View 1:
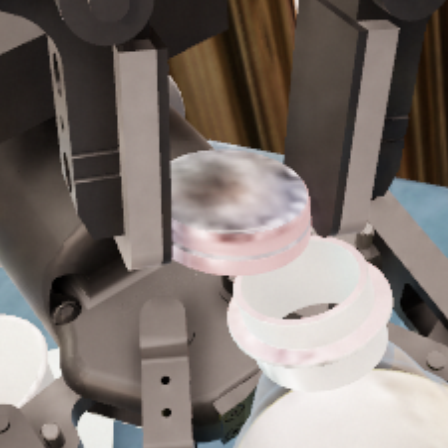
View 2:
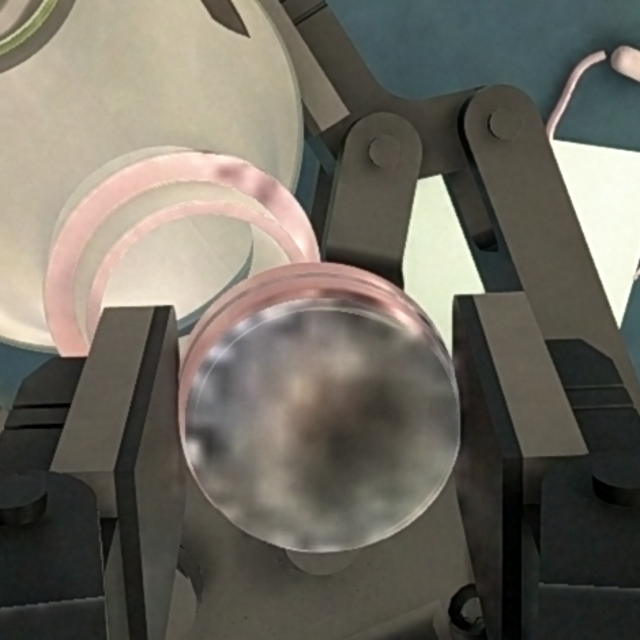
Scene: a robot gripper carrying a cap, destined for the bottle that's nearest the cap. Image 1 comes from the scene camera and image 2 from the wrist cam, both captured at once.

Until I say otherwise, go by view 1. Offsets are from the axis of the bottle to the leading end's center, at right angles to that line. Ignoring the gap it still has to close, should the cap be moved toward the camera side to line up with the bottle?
Yes
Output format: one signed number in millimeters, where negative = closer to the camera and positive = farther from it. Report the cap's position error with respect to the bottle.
3.6
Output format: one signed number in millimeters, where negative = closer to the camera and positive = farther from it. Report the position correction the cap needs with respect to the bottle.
-3.6
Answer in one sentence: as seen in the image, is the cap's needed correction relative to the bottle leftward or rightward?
Its needed correction is rightward.
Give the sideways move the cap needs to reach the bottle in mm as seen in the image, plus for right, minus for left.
+9.8 mm
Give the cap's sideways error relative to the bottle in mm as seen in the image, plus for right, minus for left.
-9.8 mm
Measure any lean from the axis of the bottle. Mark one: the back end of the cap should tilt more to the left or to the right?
left
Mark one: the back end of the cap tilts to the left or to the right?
right
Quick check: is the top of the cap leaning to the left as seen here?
No.
